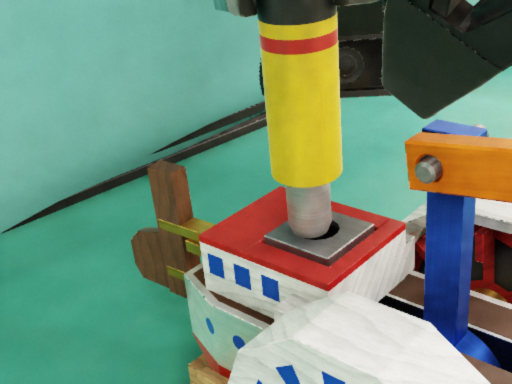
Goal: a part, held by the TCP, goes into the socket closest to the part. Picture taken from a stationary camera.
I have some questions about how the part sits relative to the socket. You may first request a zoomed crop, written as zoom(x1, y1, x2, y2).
zoom(180, 50, 410, 280)
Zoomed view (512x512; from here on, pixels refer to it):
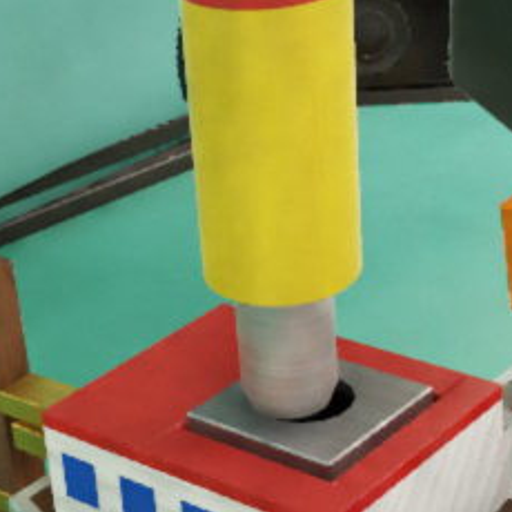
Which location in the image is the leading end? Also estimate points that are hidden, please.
(290, 397)
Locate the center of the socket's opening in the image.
(304, 397)
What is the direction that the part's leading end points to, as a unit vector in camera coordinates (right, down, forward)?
[0.09, 0.87, 0.48]
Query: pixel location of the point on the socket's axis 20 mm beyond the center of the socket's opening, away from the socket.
(297, 274)
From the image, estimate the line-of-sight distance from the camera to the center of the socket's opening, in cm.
23.2 cm
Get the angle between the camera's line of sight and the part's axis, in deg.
58°
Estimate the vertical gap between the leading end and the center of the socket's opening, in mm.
1.3 mm
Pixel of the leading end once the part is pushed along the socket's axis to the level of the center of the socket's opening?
(290, 405)
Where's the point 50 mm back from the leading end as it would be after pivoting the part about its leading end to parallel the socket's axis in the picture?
(270, 66)
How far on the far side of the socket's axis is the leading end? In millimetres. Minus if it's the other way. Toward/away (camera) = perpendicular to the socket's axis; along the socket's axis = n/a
-2.2
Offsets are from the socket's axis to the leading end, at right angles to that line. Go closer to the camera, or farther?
Farther.
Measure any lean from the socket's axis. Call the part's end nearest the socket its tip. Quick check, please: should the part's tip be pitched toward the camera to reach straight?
Yes
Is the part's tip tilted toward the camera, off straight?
No.
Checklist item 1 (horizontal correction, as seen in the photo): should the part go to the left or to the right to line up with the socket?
Right
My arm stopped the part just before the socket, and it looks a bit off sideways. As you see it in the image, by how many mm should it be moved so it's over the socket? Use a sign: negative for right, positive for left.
-2.1 mm
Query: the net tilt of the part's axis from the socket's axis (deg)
3°
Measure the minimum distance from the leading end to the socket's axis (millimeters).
3.0 mm
